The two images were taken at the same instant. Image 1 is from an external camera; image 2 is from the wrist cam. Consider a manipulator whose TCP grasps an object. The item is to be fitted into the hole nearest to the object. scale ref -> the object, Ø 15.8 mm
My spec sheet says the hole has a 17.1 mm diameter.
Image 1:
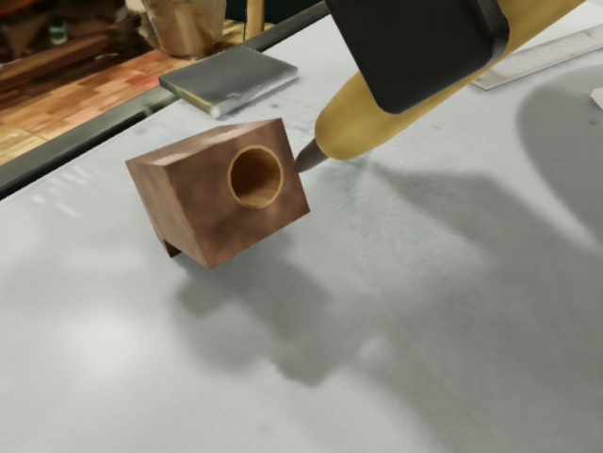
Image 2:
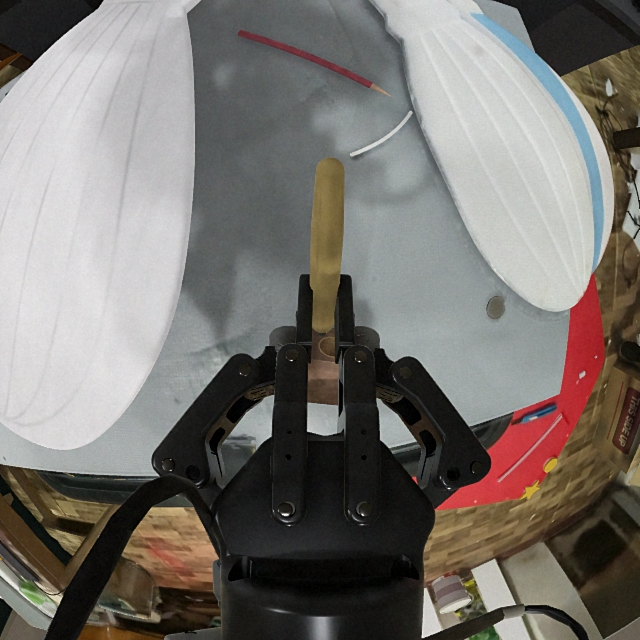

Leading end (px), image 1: (297, 167)
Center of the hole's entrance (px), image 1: (256, 177)
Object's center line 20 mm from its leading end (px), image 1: (338, 135)
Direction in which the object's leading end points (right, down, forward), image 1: [-0.51, 0.27, 0.82]
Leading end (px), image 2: (321, 335)
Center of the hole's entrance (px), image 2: (332, 346)
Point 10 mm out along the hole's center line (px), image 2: (335, 336)
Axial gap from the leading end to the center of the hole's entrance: 9.6 mm
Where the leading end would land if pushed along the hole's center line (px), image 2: (319, 345)
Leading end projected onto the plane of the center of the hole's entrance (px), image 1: (279, 166)
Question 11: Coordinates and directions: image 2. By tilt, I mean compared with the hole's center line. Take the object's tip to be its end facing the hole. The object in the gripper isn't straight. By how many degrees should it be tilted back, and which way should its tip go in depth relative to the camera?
25°, tip toward the camera
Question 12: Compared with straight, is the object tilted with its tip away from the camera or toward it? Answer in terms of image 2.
It's tilted with its tip away from the camera.
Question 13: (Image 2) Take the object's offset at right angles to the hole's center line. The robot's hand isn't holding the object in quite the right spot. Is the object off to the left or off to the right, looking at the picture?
It's off to the left.
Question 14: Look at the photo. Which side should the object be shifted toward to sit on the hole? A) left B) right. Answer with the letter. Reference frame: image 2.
B
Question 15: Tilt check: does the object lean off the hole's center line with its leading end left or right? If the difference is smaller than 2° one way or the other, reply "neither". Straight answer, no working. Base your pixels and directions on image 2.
Right
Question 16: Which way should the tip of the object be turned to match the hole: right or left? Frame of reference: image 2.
Left
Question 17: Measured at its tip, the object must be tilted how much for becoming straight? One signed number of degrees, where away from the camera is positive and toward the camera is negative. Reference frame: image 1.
-4°
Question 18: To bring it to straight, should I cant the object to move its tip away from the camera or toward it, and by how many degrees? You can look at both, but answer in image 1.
Tip toward the camera, 4°
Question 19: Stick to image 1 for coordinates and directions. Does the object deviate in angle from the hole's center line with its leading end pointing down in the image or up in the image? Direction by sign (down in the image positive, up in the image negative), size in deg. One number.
25
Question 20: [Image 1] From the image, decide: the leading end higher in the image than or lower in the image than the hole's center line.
Higher
